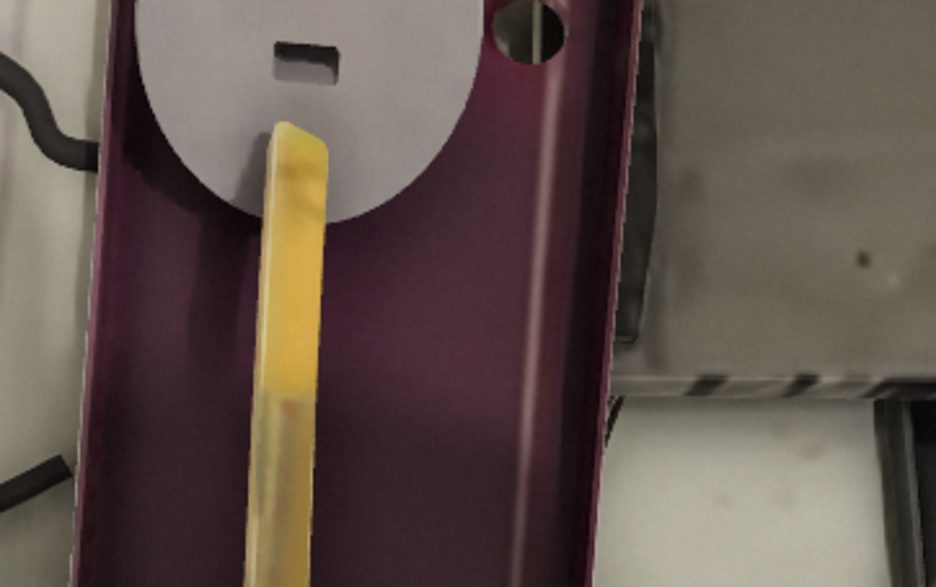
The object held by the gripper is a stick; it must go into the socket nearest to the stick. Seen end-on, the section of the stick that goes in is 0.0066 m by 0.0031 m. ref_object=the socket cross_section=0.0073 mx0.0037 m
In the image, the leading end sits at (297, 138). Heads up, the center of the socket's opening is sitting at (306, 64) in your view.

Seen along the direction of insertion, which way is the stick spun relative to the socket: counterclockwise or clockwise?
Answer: It's spun clockwise.
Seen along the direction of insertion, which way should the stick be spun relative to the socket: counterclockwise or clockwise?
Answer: It should be spun counterclockwise.
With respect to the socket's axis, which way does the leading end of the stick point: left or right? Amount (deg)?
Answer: Left, 1°
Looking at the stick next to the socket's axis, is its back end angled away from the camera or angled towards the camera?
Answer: Away
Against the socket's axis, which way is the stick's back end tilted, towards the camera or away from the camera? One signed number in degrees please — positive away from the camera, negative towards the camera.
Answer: 2
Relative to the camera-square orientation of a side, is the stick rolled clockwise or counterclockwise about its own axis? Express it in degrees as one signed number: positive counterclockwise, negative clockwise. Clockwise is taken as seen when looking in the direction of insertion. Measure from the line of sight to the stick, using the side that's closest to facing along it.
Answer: -19
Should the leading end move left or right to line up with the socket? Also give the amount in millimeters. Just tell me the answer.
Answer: Right, 0.3 mm
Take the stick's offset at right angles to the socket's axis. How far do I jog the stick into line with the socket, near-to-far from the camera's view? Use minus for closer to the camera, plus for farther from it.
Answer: -4.2 mm
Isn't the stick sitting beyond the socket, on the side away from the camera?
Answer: Yes
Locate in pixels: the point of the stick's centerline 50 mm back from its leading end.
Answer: (277, 539)
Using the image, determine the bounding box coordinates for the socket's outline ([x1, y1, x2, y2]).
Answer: [272, 41, 341, 85]
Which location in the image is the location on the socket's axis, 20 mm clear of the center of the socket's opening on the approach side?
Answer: (295, 209)
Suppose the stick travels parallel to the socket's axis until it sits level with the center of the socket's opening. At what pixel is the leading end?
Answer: (300, 106)
